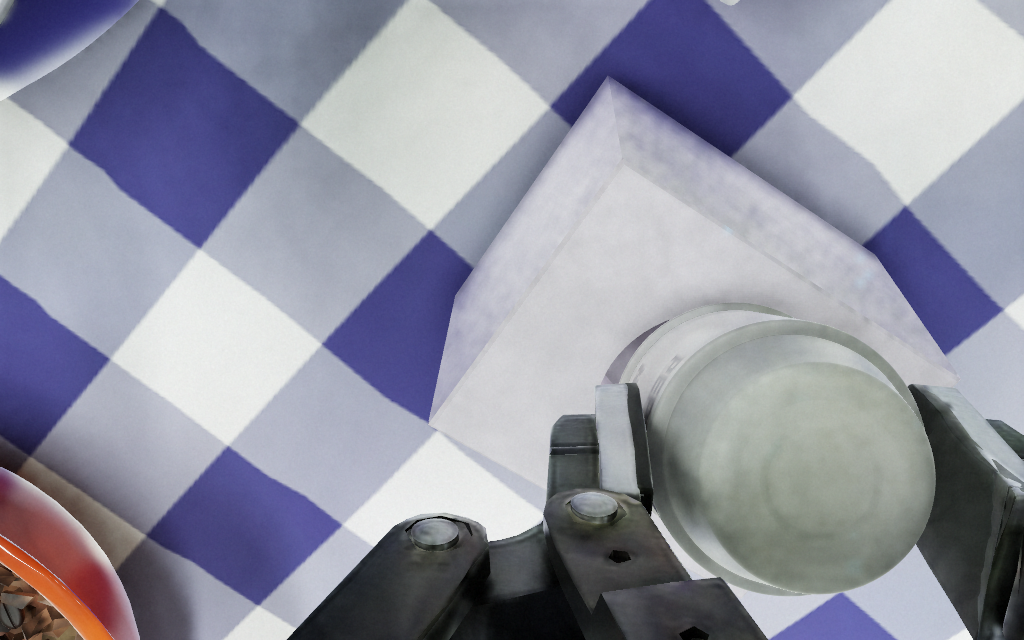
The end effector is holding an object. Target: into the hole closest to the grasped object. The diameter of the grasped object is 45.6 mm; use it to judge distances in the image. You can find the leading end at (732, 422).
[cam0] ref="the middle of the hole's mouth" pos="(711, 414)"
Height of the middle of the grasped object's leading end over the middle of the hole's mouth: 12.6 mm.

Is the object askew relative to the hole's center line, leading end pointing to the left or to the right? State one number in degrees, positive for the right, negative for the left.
-6
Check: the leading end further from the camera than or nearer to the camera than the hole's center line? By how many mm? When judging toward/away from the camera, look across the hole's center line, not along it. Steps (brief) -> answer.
Leading end at (732, 422), hole at (711, 414)
Gap along the axis ≈ 12.6 mm
Pushed straight in, it lands at (723, 388)
Its miss has a component of 22.9 px nearer to the camera
Scale that way ≈ 4.19 px/mm
Offset = 22.9 / 4.19 = 5.5 mm
Final answer: Nearer, 5.5 mm
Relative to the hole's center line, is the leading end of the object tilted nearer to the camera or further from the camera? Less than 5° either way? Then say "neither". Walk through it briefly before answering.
Leading end at (732, 422)
50 mm back along its center line: (786, 458)
If it were straight, that would be at (783, 605)
The difference has a component of 118.9 px nearer to the camera
At about 5.47 px/mm, that's 118.9 / 5.47 = 21.7 mm
Its back end leans asin(21.7 / 50) = 26° that way, so its leading end points further from the camera
Final answer: Further
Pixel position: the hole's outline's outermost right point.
(828, 387)
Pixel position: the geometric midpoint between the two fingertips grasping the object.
(761, 433)
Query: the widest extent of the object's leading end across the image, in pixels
242 px
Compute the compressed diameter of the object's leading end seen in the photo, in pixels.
237 px
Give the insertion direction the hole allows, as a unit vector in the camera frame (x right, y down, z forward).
[0.04, -0.45, 0.89]
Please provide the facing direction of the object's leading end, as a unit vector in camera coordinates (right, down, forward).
[0.06, 0.00, 1.00]
